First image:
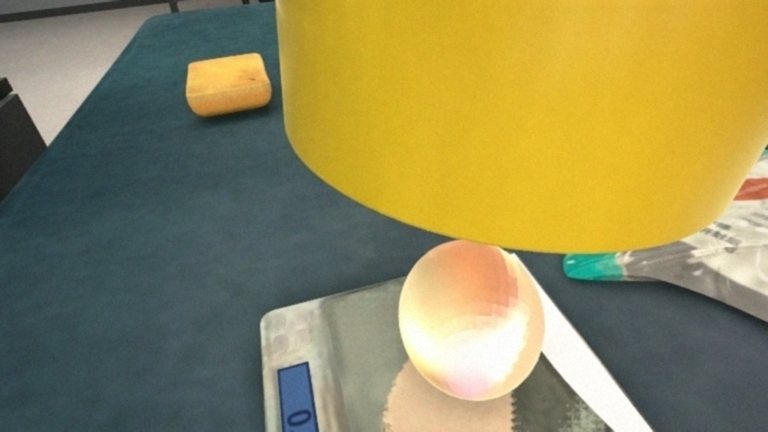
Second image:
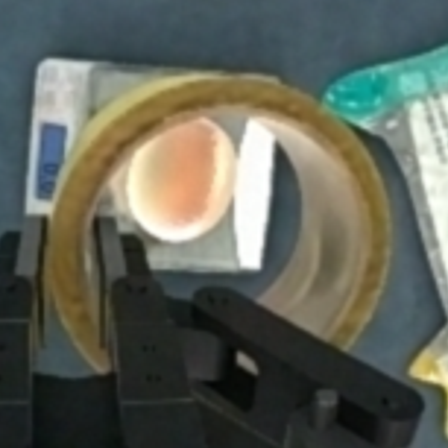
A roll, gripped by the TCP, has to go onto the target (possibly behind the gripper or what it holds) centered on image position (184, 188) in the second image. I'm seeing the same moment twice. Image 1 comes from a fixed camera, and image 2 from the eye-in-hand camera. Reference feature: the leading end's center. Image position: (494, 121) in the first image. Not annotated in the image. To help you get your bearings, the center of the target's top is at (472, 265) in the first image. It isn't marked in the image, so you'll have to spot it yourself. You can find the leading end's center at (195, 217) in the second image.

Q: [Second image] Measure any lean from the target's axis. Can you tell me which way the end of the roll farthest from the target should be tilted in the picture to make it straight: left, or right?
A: Left
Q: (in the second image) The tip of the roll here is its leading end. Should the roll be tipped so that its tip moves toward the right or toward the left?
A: Its tip should move toward the right.
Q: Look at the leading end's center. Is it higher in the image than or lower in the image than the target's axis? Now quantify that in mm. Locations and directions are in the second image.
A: lower, 3.3 mm
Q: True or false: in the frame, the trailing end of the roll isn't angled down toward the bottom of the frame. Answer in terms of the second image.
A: False
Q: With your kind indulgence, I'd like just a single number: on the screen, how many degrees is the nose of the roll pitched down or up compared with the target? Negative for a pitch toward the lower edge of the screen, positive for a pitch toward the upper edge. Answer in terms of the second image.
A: +2°
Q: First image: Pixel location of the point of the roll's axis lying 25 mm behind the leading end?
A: (518, 12)
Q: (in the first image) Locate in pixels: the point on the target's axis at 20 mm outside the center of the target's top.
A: (476, 214)
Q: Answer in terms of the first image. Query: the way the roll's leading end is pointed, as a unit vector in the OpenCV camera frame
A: [-0.06, 0.81, 0.58]
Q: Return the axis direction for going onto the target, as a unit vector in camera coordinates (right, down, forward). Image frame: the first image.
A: [0.06, 0.81, 0.59]
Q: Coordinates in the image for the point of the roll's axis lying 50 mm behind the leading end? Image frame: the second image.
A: (228, 255)
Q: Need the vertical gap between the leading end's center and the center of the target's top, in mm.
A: 50.7 mm
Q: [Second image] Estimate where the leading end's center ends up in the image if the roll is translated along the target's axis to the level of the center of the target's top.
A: (187, 195)
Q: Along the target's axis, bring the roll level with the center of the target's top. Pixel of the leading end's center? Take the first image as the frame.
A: (481, 270)
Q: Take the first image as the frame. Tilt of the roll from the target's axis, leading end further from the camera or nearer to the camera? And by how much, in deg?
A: nearer, 2°
